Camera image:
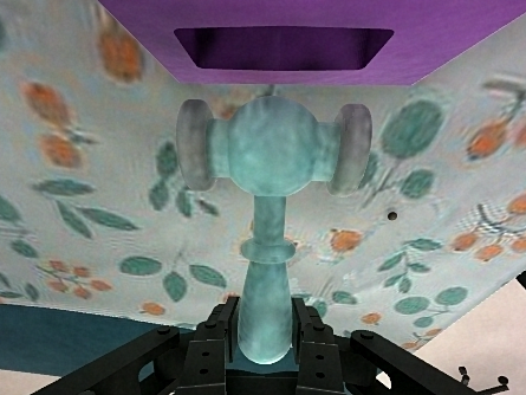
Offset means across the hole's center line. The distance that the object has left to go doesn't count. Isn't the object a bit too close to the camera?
Yes
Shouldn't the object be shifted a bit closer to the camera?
No
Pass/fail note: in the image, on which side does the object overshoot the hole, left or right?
Left
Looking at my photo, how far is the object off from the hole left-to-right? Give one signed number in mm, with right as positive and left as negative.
-2 mm
